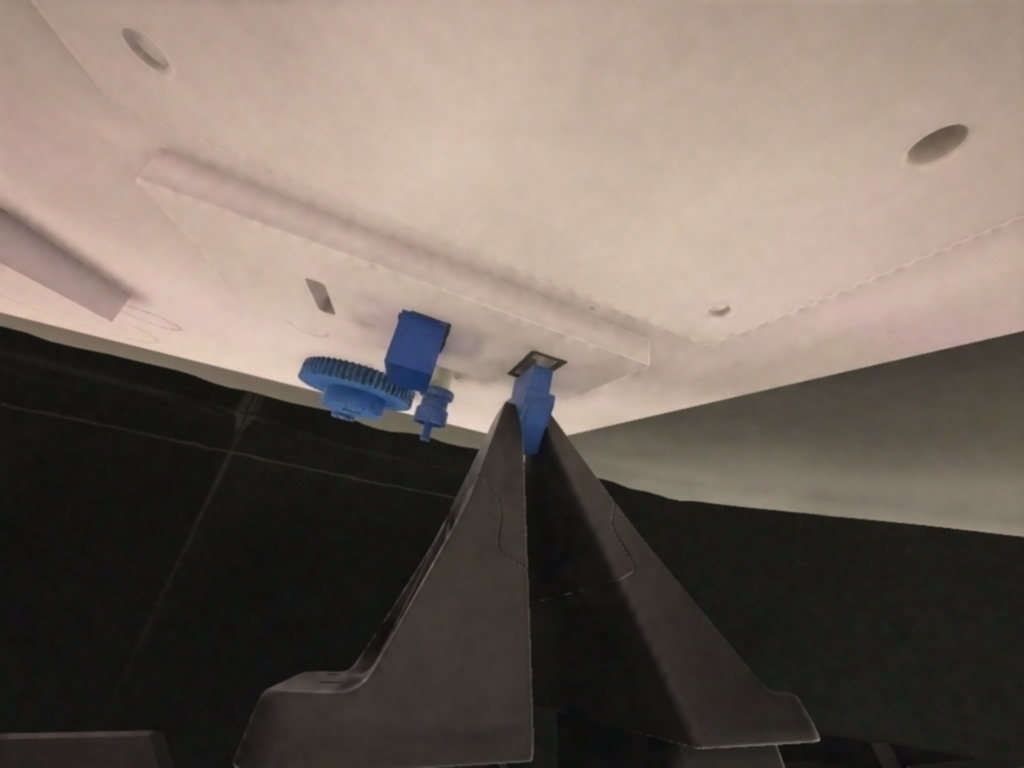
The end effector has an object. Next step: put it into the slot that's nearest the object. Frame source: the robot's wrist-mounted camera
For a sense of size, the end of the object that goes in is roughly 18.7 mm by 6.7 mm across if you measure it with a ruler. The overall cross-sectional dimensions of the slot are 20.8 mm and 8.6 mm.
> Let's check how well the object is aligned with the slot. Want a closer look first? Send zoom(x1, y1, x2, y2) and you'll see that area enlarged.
zoom(470, 320, 600, 450)
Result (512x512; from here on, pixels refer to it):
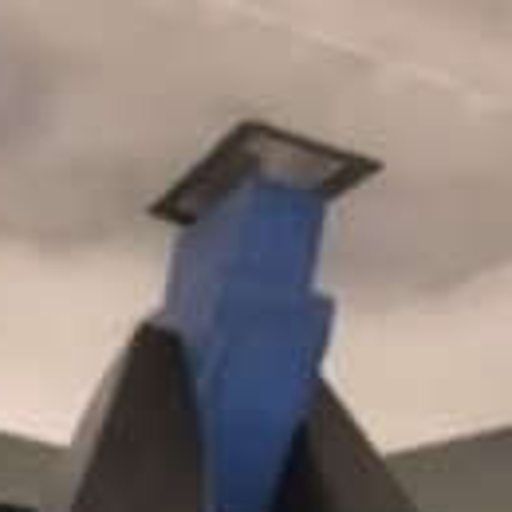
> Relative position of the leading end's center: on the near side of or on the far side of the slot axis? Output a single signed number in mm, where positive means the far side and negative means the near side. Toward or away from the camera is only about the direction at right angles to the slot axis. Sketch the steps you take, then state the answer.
Leading end at x=246, y=218, slot at x=253, y=191
Gap along the axis ≈ 0.7 mm
Pushed straight in, it lands at x=247, y=210
Its miss has a component of 19.3 px to the far side
Scale that way ≈ 4.54 px/mm
Offset = 19.3 / 4.54 = 4.3 mm
So: 4.3
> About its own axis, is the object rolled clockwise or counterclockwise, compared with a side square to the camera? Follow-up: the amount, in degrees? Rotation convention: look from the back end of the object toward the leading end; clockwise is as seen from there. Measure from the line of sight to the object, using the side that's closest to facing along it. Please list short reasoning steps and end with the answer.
Across its leading end, its midline runs from x=212, y=207 to x=280, y=228
Square to the camera, that would run from x=209, y=211 to x=283, y=224
So it's rolled about 20° clockwise
So: 20 degrees clockwise
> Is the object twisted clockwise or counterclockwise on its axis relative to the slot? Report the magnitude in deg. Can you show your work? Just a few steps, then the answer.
Across its leading end, its midline runs from x=212, y=207 to x=280, y=228
Matched to the slot, that would run from x=212, y=207 to x=280, y=228
So it's rolled about 0°
So: 0 degrees
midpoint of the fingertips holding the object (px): x=222, y=367
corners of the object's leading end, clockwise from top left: x=175, y=236, x=256, y=173, x=328, y=197, x=238, y=255
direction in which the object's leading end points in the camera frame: [0.19, -0.92, 0.33]
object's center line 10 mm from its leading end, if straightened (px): x=227, y=326
